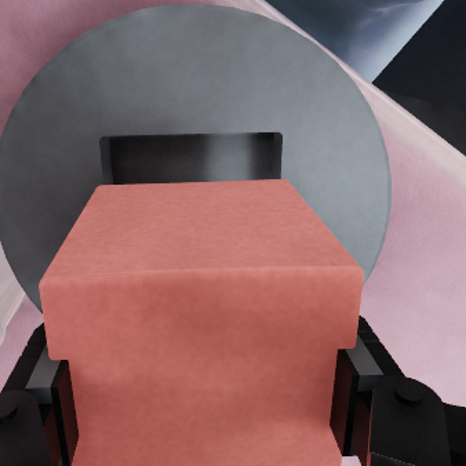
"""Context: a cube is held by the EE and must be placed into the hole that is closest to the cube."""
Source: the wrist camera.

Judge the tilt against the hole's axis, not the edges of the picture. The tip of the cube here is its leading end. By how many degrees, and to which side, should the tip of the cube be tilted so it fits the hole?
2° to the right
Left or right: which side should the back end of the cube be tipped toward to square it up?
Left
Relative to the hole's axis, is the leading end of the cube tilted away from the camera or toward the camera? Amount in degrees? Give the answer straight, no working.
Away, 1°
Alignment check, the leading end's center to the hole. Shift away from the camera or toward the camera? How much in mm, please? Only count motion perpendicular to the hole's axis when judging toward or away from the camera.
Toward, 9.0 mm
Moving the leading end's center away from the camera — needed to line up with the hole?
No
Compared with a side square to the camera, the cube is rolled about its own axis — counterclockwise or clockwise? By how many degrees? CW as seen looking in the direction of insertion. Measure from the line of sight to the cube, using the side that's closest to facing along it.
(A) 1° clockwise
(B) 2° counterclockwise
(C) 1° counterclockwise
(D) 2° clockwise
D
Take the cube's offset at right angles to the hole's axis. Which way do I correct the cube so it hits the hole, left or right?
left
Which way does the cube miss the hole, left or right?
right
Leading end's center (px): (195, 268)
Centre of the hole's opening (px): (192, 221)
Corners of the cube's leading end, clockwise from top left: (95, 184), (288, 177), (280, 341), (112, 348)
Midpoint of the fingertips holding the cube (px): (199, 326)
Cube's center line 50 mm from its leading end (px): (201, 352)
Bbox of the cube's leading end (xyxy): [95, 177, 288, 348]
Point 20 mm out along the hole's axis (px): (192, 240)
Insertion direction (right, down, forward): [-0.01, -0.35, 0.94]
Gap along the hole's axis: 26.7 mm
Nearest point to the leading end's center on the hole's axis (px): (192, 247)
